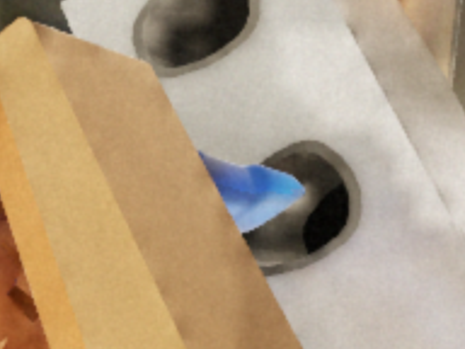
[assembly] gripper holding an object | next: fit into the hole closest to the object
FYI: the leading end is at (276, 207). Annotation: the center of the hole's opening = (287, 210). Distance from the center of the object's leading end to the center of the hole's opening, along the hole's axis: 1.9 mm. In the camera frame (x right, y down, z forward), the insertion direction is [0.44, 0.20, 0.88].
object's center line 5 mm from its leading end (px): (249, 201)
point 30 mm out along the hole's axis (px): (155, 184)
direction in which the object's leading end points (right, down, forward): [0.60, 0.22, 0.77]
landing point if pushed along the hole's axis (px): (283, 208)
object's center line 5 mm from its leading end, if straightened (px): (258, 203)
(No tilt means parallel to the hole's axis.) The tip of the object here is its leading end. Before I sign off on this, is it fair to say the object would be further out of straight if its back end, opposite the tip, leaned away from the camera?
Yes
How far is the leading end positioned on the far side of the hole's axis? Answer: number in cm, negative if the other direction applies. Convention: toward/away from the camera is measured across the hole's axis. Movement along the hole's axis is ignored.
0.0
